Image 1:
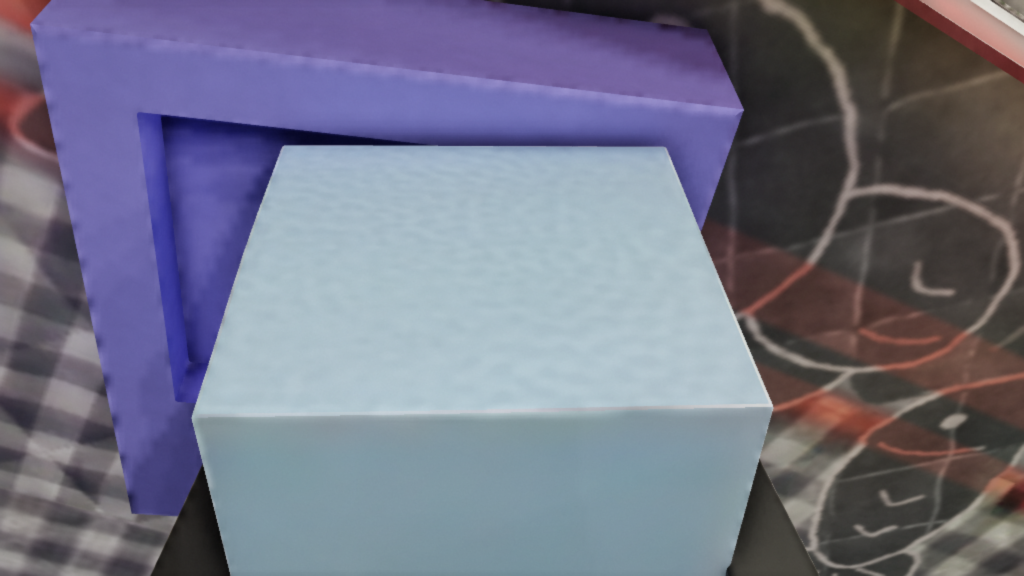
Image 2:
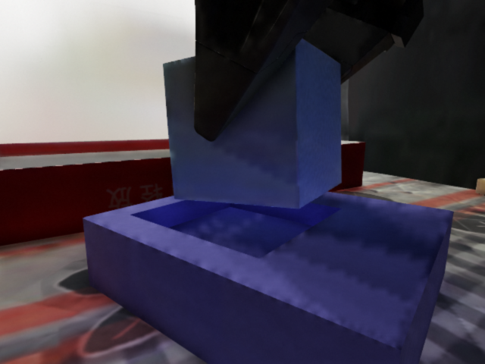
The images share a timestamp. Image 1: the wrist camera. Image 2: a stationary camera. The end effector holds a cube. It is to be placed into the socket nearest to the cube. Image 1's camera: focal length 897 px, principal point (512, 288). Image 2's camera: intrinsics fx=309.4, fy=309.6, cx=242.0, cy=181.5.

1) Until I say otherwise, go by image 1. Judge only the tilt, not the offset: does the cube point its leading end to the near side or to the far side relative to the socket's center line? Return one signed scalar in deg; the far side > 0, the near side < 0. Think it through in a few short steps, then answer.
Leading end at (475, 302)
50 mm back along its center line: (483, 534)
If it were straight, that would be at (475, 553)
The difference has a component of 18.3 px to the near side
At about 4.54 px/mm, that's 18.3 / 4.54 = 4.0 mm
Its tail end leans asin(4.0 / 50) = 5° that way, so its leading end points to the far side
Answer: 5
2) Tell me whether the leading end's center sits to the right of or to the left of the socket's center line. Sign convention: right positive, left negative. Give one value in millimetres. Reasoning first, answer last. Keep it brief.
Leading end at (475, 302), socket at (343, 292)
Gap along the axis ≈ 4.1 mm
Pushed straight in, it lands at (475, 286)
Its miss has a component of 131.4 px right
Scale that way ≈ 5.7 px/mm
Offset = 131.4 / 5.7 = 23.1 mm
Answer: 23.1
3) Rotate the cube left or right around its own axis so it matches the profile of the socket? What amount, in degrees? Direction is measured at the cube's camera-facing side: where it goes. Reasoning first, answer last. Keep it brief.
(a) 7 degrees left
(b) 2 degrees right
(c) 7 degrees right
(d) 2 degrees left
Across its leading end, its midline runs from (302, 303) to (645, 300)
Matched to the socket, that would run from (301, 287) to (641, 316)
So it's rolled about 7° left
Answer: c
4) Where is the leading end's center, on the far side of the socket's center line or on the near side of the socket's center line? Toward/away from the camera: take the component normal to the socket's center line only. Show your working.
Image 1: leading end at (475, 302), socket at (343, 292)
Image 2: leading end at (262, 191), socket at (239, 211)
Let g be the gap along the axis, d the offset away from image 1's camera, and s the offset to the right in image 1
s ≈ 23.1 mm
In image 1 it looks -2.1 mm out along the axis: 0.66 g + 0.75 d - 0.08 s = -2.1
In image 2 it looks 9.9 mm out along the axis: 0.96 g - 0.18 d + 0.23 s = 9.9
Solving: g = 4.0 mm, d = -3.9 mm
Answer: near side
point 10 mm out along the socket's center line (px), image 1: (336, 331)
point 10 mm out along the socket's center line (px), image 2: (239, 188)
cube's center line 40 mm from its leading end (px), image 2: (259, 106)
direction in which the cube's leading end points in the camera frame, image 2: [0.05, 0.99, 0.14]
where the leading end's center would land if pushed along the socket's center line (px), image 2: (262, 199)
